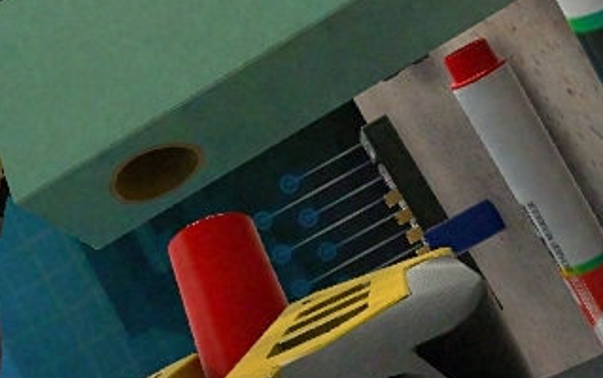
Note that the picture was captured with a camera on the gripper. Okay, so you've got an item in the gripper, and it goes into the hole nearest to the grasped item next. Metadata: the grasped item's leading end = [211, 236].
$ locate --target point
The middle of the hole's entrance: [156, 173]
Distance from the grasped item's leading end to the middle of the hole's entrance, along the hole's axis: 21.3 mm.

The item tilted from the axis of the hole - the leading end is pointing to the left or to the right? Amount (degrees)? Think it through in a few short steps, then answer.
Leading end at [211, 236]
20 mm back along its center line: [249, 346]
If it were straight, that would be at [258, 342]
The difference has a component of 9.5 px to the left
At about 6.38 px/mm, that's 9.5 / 6.38 = 1.5 mm
Its tail end leans asin(1.5 / 20) = 4° that way, so its leading end points to the right
Answer: 4° right
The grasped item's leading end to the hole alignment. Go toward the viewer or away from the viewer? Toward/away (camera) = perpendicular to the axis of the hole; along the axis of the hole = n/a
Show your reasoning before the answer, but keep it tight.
Leading end at [211, 236], hole at [156, 173]
Gap along the axis ≈ 21.3 mm
Pushed straight in, it lands at [168, 141]
Its miss has a component of 24.6 px toward the viewer
Scale that way ≈ 2.72 px/mm
Offset = 24.6 / 2.72 = 9.0 mm
Answer: Away
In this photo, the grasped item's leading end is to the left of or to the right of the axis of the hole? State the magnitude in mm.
4.5 mm right
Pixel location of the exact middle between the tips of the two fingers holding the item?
[263, 345]
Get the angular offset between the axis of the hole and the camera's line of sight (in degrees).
59
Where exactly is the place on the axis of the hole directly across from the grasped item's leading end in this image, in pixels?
[196, 267]
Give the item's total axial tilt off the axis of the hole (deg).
4
